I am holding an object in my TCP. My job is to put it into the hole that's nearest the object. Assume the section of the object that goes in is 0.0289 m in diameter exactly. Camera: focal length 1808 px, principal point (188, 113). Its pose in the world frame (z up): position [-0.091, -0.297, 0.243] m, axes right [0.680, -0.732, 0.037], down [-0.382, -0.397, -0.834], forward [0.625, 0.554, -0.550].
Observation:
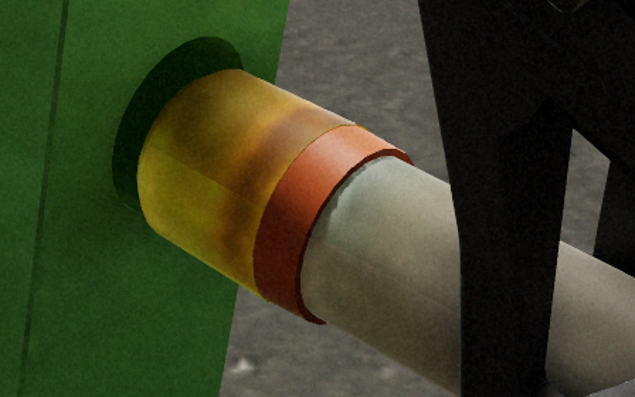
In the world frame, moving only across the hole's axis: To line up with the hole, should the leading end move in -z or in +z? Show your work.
Move down in the image ≈ -1.9 mm, along [-0.67, 0.00, -0.74]
Move away from the camera ≈ -0.7 mm, along [0.74, 0.00, -0.67]
z: -1.9 × -0.74 + -0.7 × -0.67 = 1.9 mm
=> +z

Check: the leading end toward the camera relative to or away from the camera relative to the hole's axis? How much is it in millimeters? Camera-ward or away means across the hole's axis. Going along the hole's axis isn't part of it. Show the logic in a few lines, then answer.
Leading end at (190, 146), hole at (180, 126)
Gap along the axis ≈ 2.9 mm
Pushed straight in, it lands at (176, 138)
Its miss has a component of 2.4 px away from the camera
Scale that way ≈ 3.57 px/mm
Offset = 2.4 / 3.57 = 0.7 mm
=> Away, 0.7 mm

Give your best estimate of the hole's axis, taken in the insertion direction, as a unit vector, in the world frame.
[0.00, 1.00, 0.00]

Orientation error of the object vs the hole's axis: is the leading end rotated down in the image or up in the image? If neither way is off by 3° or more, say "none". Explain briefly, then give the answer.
Leading end at (190, 146)
50 mm back along its center line: (454, 289)
If it were straight, that would be at (454, 292)
The difference has a component of 2.6 px up in the image
At about 7.21 px/mm, that's 2.6 / 7.21 = 0.4 mm
Its tail end leans asin(0.4 / 50) = 0° that way
=> none

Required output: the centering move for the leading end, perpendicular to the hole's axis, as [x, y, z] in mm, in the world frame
[0.8, 0.0, 1.9]

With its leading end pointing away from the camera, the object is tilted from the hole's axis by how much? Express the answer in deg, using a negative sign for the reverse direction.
+1

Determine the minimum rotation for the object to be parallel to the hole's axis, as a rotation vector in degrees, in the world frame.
[1, 0, 0]
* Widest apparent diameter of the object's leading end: 168 px
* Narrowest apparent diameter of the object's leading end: 93 px
